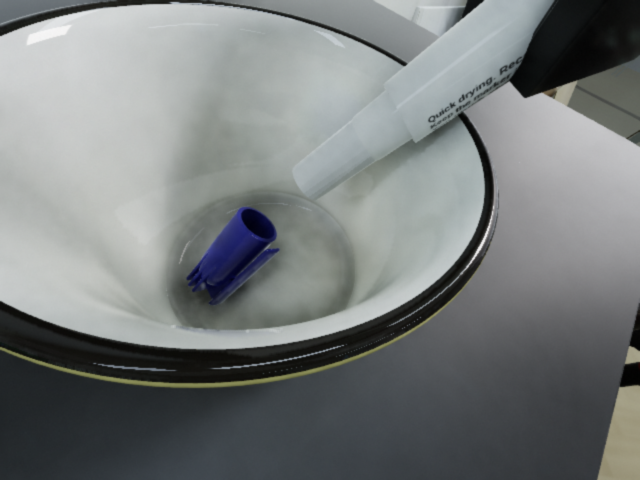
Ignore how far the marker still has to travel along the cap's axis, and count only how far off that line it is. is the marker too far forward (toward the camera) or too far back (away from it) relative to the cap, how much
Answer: too far forward, 2 mm

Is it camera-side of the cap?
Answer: Yes.

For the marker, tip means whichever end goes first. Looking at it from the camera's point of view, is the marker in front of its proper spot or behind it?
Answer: front

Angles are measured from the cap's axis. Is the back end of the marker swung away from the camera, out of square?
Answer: No

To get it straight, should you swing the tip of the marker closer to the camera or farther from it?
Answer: closer

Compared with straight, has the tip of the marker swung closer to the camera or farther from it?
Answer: farther

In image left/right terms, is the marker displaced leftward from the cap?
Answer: No

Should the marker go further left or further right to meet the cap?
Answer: left

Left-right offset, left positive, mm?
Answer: -3 mm

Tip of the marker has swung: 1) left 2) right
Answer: 1
